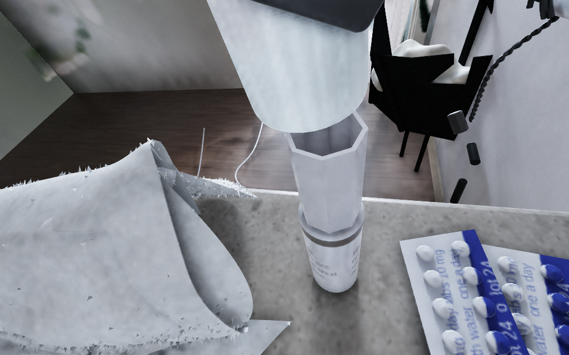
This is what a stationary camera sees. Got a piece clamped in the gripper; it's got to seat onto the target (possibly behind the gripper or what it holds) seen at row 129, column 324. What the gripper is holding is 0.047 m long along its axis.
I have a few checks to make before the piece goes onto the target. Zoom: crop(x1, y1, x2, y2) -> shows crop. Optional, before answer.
crop(150, 0, 420, 270)
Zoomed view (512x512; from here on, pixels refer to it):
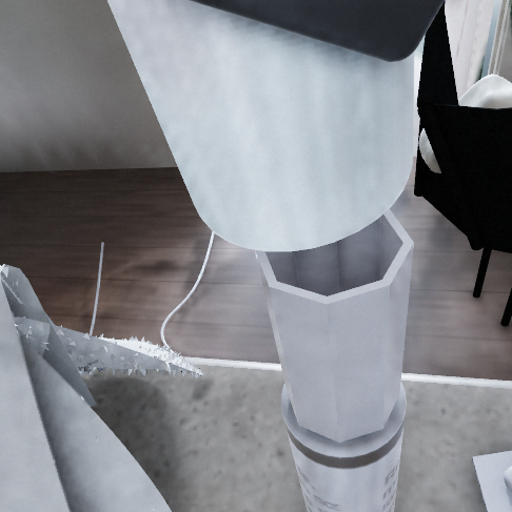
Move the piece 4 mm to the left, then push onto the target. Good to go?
Not yet. That move goes the wrong way. Swing the piece's top 4 deg to the right and 2 deg further from the camera, pivoting on its lower end. Move the piece 4 mm to the right. Then slide it straight on.
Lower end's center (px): (301, 182)
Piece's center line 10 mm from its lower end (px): (287, 116)
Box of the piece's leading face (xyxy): [201, 119, 410, 259]
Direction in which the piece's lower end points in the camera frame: [0.24, 0.58, 0.78]
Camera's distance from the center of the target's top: 8.2 cm
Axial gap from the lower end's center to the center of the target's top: 12 mm
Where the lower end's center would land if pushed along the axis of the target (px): (308, 247)
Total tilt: 5 deg
